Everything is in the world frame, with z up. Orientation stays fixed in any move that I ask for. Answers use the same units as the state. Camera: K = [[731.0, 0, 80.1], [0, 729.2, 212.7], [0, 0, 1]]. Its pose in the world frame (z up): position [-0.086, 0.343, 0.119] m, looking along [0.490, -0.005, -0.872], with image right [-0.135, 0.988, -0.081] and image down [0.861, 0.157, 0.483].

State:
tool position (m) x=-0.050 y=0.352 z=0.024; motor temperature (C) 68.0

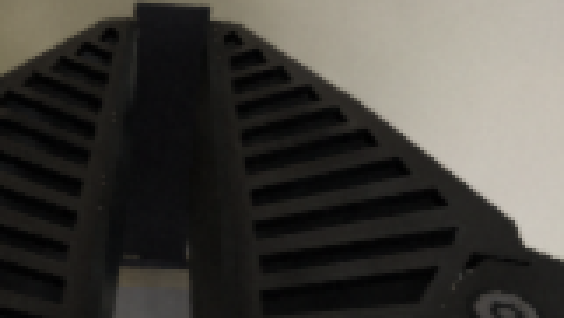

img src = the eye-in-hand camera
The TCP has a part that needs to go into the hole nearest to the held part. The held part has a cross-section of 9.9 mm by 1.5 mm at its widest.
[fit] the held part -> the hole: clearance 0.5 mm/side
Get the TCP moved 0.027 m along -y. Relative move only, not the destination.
x=0.000 y=-0.027 z=0.000
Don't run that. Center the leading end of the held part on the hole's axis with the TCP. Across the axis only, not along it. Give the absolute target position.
x=-0.050 y=0.352 z=0.024
